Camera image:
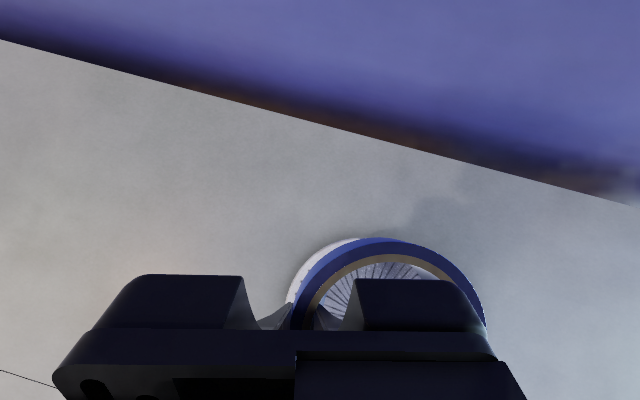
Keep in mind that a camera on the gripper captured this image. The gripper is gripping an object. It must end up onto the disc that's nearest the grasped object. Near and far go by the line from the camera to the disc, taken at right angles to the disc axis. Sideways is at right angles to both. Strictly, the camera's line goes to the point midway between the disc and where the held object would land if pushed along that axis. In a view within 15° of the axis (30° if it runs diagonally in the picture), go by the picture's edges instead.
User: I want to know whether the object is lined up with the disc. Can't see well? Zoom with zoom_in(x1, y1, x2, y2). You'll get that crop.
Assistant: zoom_in(190, 80, 510, 400)
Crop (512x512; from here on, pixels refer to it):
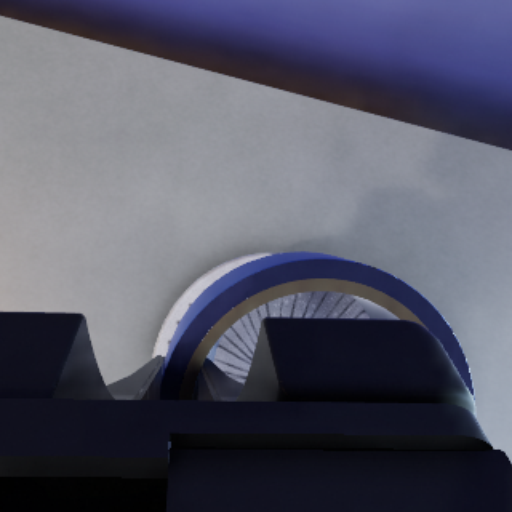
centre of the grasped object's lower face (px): (299, 385)
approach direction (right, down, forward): [0.01, 0.14, 0.99]
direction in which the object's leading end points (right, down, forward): [-0.06, 0.05, 1.00]
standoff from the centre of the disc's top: 21.3 mm
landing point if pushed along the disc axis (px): (289, 370)
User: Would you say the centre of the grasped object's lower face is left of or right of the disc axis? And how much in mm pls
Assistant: 6.7 mm right
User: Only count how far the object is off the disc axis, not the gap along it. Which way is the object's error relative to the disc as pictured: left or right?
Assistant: Right
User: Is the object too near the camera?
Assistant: Yes
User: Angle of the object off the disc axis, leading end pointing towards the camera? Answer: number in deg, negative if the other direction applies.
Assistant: 6
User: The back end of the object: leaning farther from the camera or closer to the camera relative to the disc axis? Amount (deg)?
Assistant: 6° farther
